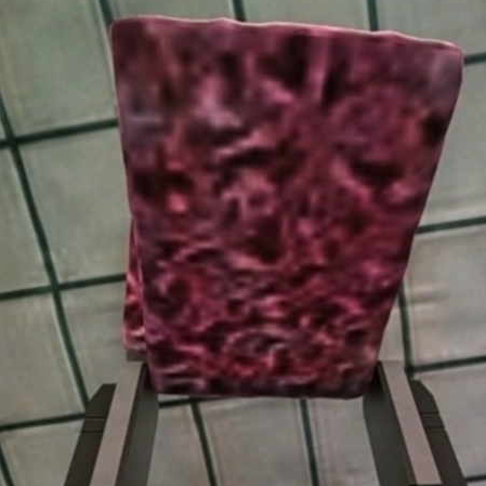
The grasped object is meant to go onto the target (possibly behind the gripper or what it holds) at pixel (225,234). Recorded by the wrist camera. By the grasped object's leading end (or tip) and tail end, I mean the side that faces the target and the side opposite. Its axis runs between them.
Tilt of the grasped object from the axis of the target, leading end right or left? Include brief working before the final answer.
Leading end at x=272, y=253
10 mm back along its center line: x=274, y=280
If it were straight, that would be at x=273, y=261
The difference has a component of 1.8 px right
At about 4.85 px/mm, that's 1.8 / 4.85 = 0.4 mm
Its tail end leans asin(0.4 / 10) = 2° that way, so its leading end points left
So: Left

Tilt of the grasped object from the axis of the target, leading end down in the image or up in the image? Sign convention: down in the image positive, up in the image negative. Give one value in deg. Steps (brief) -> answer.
Leading end at x=272, y=253
10 mm back along its center line: x=274, y=280
If it were straight, that would be at x=273, y=261
The difference has a component of 19.7 px down in the image
At about 4.75 px/mm, that's 19.7 / 4.75 = 4.1 mm
Its tail end leans asin(4.1 / 10) = 24° that way, so its leading end points up in the image
So: -24

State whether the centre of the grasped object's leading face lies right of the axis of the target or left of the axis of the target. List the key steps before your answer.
Leading end at x=272, y=253, target at x=225, y=234
Gap along the axis ≈ 43.6 mm
Pushed straight on, it lands at x=271, y=229
Its miss has a component of 45.1 px right
Scale that way ≈ 3.2 px/mm
Offset = 45.1 / 3.2 = 14.1 mm
So: Right

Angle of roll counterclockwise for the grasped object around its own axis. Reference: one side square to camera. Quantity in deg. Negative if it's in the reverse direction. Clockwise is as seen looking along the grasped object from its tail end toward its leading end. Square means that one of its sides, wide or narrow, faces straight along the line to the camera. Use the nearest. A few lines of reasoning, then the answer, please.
Across its leading end, its midline runs from x=138, y=247 to x=402, y=258
Square to the camera, that would run from x=141, y=263 to x=406, y=242
So it's rolled about 8° clockwise
So: -8

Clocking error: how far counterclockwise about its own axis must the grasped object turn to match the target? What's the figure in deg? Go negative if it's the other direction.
-5

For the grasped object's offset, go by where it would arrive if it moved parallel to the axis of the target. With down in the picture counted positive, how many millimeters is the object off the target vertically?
-1.7 mm

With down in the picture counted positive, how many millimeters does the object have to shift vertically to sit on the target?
1.7 mm
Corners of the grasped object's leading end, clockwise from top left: x=110, y=8, x=472, y=33, x=362, y=388, x=153, y=383
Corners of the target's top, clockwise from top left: x=143, y=61, x=350, y=96, x=295, y=380, x=118, y=353
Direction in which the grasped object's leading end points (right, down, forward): [-0.02, -0.64, 0.77]
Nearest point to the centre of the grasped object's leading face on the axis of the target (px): x=210, y=260
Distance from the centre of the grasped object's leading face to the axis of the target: 14.2 mm
